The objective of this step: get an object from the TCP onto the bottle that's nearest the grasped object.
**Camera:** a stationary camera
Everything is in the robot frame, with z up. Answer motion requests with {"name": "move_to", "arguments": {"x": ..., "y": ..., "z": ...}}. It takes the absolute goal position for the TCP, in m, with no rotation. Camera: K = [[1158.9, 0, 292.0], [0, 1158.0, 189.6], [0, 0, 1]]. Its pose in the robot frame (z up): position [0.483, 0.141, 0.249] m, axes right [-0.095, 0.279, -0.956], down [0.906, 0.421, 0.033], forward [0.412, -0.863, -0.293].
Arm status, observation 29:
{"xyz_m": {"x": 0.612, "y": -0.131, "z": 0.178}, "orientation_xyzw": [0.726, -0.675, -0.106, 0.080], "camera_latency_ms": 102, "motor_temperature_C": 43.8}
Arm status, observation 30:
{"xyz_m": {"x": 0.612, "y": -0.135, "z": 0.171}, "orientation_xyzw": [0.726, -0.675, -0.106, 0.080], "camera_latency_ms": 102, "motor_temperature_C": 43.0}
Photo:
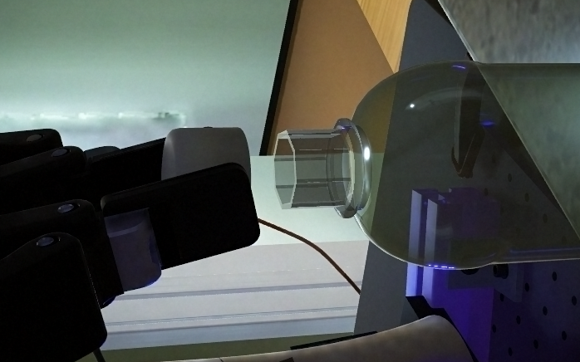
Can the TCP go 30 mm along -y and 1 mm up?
{"name": "move_to", "arguments": {"x": 0.612, "y": -0.165, "z": 0.172}}

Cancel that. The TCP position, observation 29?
{"x": 0.612, "y": -0.131, "z": 0.178}

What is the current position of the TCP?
{"x": 0.612, "y": -0.135, "z": 0.171}

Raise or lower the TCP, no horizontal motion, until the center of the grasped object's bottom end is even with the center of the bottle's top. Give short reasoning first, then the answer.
Now at {"x": 0.612, "y": -0.135, "z": 0.171}
Move by {"x": 0.000, "y": 0.000, "z": -0.013}
x: 0.612 + 0.000 = 0.612
y: -0.135 + 0.000 = -0.135
z: 0.171 - 0.013 = 0.158
So: {"name": "move_to", "arguments": {"x": 0.612, "y": -0.135, "z": 0.158}}
